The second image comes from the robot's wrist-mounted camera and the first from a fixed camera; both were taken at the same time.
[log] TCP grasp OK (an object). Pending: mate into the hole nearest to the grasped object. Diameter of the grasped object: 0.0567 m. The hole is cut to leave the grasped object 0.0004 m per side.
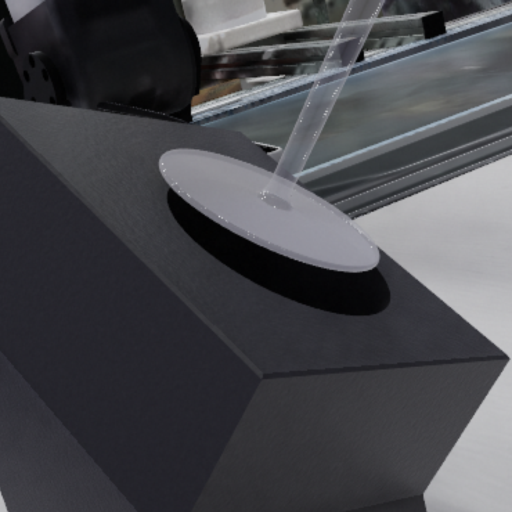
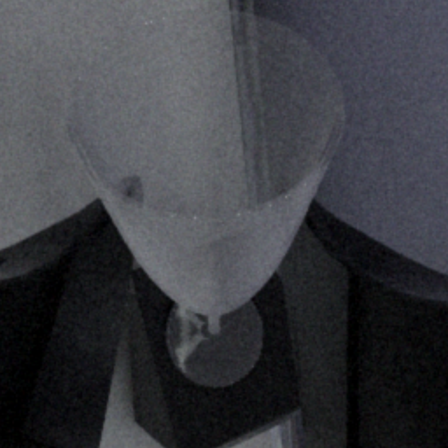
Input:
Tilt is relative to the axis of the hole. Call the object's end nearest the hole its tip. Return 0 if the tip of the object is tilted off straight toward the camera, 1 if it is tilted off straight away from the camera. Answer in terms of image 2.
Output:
1

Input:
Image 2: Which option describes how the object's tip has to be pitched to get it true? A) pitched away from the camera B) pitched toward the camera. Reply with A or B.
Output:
B

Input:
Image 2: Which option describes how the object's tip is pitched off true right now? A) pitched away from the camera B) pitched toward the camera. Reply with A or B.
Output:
A

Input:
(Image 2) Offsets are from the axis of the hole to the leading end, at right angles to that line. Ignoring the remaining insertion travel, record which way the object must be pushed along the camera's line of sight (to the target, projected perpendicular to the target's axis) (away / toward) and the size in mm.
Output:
Away, 9.0 mm

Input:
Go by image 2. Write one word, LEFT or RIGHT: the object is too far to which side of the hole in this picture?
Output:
RIGHT

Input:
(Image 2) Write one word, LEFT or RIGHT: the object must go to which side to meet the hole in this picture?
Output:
LEFT
